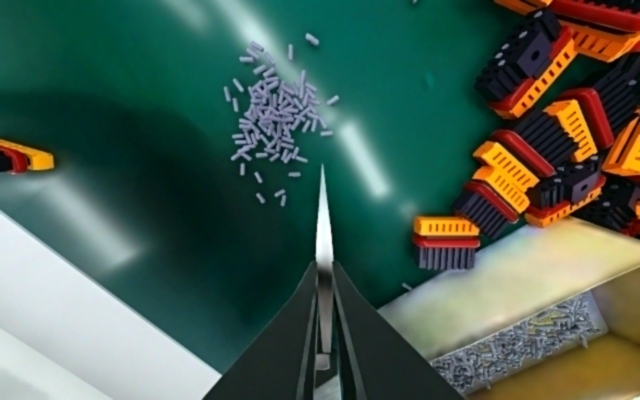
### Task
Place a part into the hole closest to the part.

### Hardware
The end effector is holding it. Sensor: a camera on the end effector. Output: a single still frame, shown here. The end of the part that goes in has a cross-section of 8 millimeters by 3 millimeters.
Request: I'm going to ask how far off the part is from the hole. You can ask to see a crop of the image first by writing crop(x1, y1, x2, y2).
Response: crop(260, 300, 360, 400)
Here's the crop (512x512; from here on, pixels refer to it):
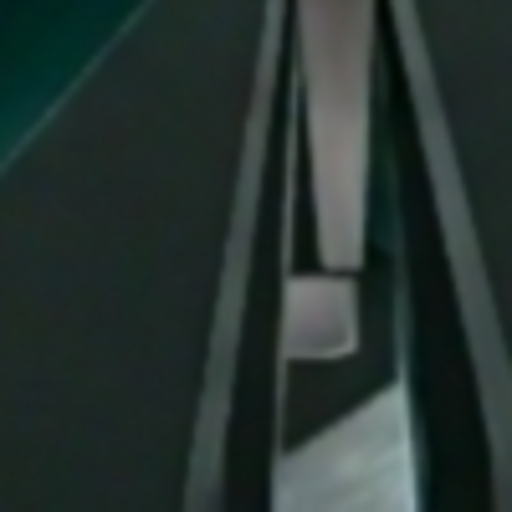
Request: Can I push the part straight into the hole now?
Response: No. Swing the part's back end 3° to the left and 3° away from the viewer, pivoting on its leading end. Move the part 7 mm to the left and 3 mm toward the viewer. Then guide it straight in.
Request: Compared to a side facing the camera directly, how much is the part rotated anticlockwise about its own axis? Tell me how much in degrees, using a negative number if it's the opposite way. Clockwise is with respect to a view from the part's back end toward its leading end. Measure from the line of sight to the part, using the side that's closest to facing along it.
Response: 0
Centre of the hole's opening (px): (294, 315)
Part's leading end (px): (341, 262)
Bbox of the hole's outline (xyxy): [237, 278, 348, 354]
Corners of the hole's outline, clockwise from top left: (244, 280), (348, 278), (348, 352), (237, 354)
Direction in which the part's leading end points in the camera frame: [0.03, 0.95, 0.31]
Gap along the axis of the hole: 3 mm
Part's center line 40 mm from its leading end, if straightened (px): (314, 6)
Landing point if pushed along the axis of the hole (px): (343, 281)
